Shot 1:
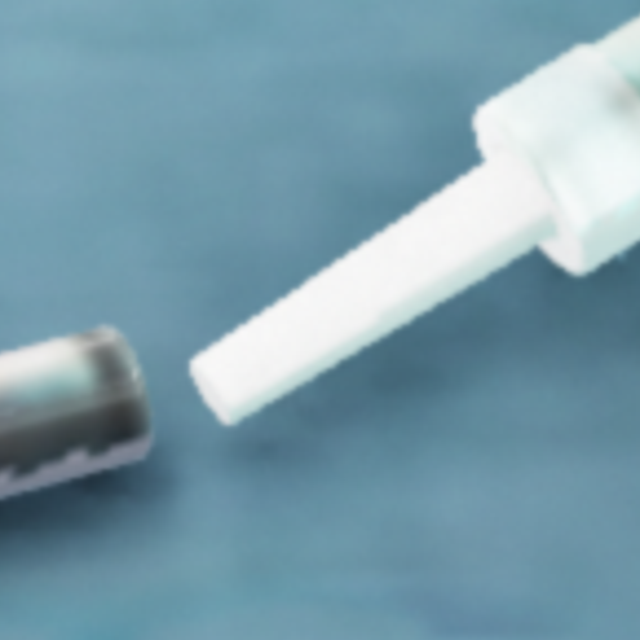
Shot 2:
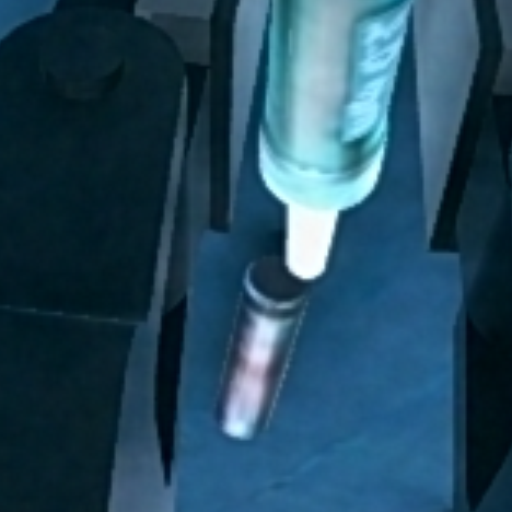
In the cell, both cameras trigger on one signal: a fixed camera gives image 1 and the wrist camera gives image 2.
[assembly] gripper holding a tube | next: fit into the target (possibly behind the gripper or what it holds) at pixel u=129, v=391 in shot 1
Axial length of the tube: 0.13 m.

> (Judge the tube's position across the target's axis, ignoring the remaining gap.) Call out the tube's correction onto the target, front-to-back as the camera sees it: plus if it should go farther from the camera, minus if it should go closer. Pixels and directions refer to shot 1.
+2.8 mm

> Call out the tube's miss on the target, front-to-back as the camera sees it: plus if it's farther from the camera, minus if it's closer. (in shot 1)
-2.8 mm

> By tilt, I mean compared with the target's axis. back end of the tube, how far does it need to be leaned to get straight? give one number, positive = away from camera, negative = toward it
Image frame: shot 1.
+5°

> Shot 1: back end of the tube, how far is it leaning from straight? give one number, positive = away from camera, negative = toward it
-5°

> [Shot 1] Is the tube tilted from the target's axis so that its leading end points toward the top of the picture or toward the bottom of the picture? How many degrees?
Down, 17°
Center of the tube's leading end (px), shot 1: x=209, y=393
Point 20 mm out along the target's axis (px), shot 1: x=361, y=328
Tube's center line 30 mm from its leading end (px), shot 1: x=520, y=198
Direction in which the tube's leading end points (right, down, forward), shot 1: [-0.82, 0.51, -0.24]
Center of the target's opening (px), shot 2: x=279, y=278
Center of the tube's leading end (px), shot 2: x=306, y=261
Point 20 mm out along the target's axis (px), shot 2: x=302, y=194
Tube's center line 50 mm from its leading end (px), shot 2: x=330, y=75
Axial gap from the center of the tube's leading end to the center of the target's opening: 5.5 mm
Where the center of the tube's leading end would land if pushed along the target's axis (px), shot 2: x=299, y=283
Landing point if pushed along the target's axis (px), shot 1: x=145, y=411

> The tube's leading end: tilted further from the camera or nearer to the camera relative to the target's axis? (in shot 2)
Further

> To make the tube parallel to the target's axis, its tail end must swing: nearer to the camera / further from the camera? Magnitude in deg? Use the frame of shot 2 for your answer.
Further, 17°
